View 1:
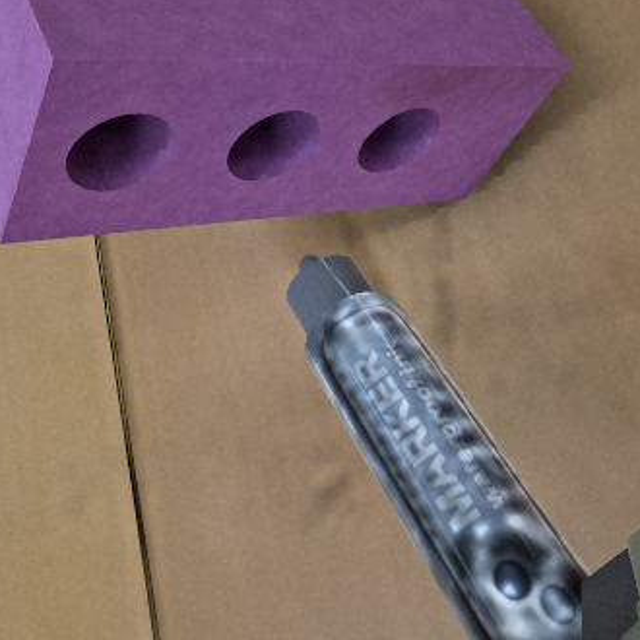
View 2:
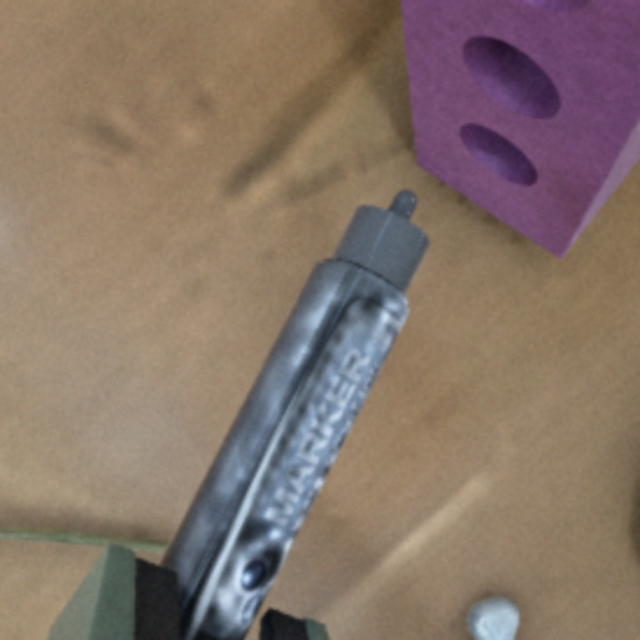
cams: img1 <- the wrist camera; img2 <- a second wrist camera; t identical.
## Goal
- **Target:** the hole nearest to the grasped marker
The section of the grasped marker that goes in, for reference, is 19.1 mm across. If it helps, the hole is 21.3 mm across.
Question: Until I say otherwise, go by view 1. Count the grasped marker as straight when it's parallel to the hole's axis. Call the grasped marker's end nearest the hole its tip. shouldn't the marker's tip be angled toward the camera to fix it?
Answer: yes
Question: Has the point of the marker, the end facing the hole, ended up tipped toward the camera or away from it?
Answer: Away from it
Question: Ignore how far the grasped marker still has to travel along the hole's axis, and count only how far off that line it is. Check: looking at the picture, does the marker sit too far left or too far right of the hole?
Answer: Too far left
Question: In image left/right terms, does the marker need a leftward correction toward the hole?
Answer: No
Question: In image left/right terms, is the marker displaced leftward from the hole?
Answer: Yes
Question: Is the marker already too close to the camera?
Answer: Yes
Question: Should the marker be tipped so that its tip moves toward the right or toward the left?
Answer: Its tip should move toward the right.
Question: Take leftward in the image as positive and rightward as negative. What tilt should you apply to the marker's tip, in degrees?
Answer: -4°
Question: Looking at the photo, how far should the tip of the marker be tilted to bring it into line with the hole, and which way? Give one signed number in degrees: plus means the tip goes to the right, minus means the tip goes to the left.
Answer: 4°
